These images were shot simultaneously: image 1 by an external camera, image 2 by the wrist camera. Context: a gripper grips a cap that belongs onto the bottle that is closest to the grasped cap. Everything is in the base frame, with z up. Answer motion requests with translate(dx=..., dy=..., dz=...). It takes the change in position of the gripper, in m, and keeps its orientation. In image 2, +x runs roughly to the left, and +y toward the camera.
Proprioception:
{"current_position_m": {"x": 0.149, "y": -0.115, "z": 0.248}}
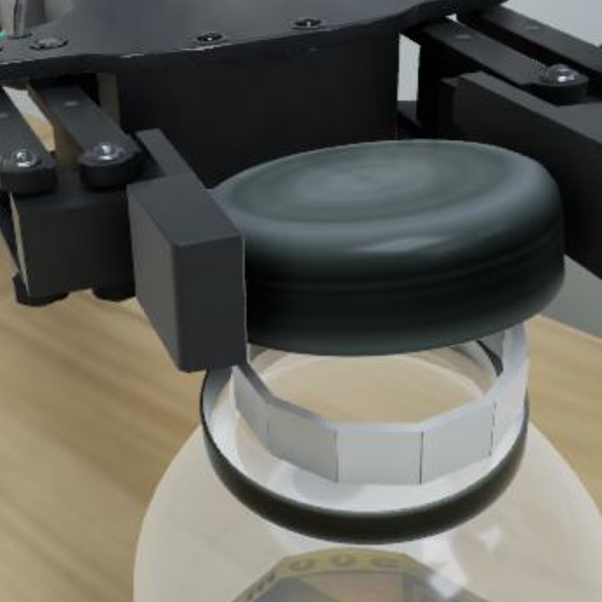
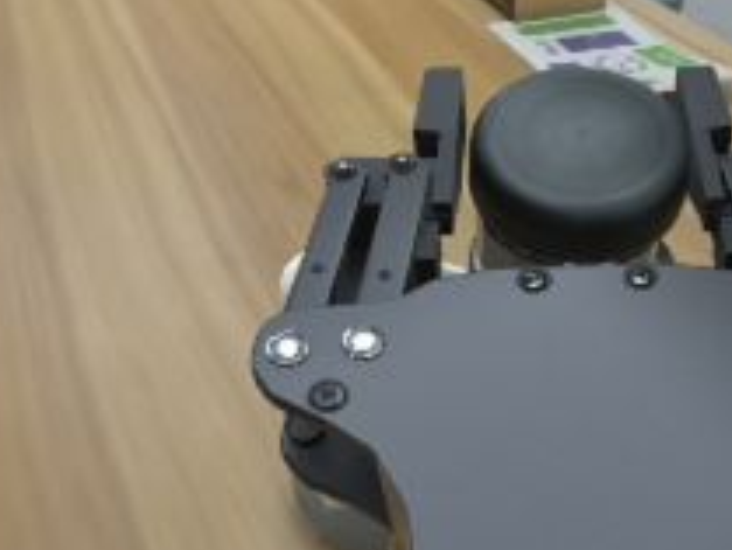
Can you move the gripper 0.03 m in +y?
translate(dx=0.000, dy=0.030, dz=0.000)
